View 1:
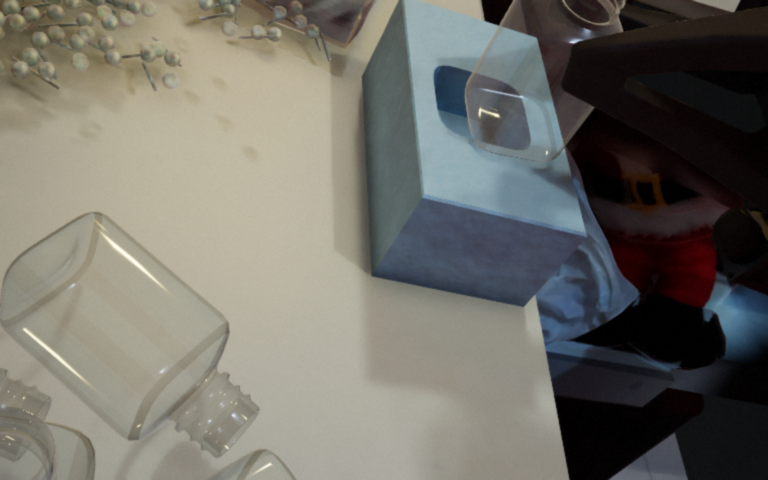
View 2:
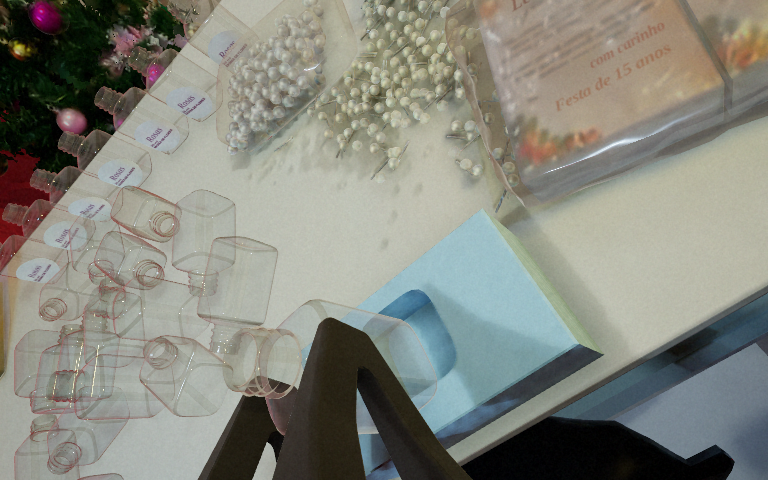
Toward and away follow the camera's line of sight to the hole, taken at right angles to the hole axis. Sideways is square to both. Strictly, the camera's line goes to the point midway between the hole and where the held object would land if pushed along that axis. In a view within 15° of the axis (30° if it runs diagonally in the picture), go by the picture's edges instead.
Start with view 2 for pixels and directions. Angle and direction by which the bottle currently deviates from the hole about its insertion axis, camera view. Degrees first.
2° counterclockwise

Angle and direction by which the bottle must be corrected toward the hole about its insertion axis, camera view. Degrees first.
2° clockwise

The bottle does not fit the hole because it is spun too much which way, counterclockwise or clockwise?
counterclockwise

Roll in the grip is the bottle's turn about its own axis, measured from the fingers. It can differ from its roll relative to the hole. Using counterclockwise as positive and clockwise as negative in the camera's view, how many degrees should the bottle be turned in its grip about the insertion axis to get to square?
-3°

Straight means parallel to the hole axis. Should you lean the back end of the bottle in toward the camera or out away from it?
toward

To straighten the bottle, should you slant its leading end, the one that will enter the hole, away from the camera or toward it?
away

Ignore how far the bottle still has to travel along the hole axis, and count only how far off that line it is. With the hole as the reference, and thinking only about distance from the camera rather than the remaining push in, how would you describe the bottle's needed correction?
Closer to the camera

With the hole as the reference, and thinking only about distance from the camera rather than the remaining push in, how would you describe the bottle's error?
Further from the camera than the target

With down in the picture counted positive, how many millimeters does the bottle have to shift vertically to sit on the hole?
-9.7 mm
